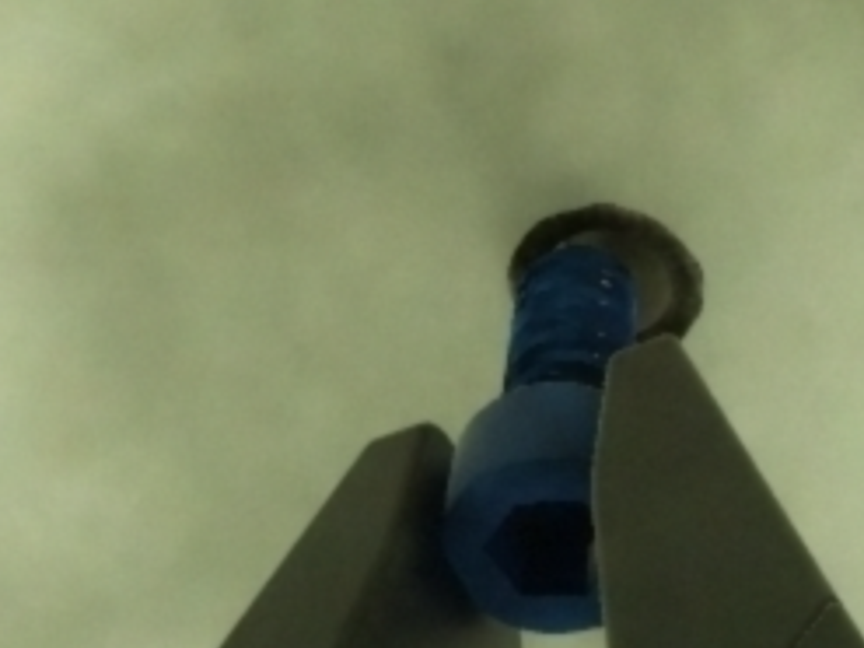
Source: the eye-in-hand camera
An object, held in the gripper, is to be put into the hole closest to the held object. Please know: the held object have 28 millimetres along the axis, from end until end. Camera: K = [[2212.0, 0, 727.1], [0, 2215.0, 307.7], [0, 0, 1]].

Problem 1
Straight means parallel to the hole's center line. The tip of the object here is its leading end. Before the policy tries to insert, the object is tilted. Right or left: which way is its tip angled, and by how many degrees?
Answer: Left, 4 degrees
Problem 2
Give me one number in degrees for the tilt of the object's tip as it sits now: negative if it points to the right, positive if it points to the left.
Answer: +4°
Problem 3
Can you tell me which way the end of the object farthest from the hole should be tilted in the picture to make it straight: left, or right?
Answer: Left
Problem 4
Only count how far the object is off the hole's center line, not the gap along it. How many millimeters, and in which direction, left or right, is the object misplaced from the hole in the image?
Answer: 1.8 mm, left
